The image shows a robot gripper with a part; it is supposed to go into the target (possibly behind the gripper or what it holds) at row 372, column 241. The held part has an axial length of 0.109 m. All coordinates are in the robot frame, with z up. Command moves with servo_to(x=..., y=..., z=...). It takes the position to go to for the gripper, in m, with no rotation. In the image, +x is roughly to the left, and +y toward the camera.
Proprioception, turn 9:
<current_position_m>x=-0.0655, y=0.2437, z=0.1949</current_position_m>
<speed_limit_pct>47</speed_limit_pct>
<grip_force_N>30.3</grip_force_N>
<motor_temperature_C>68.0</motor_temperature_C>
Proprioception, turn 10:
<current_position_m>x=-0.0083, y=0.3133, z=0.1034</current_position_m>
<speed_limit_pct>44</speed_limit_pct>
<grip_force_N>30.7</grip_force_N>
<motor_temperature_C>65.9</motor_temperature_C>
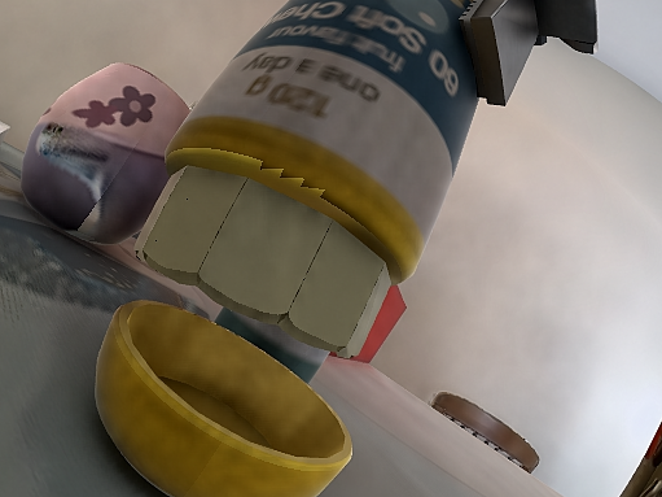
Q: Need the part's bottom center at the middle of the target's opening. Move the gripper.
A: servo_to(x=-0.0161, y=0.3131, z=0.0908)
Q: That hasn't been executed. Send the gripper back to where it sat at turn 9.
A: servo_to(x=-0.0655, y=0.2437, z=0.1949)
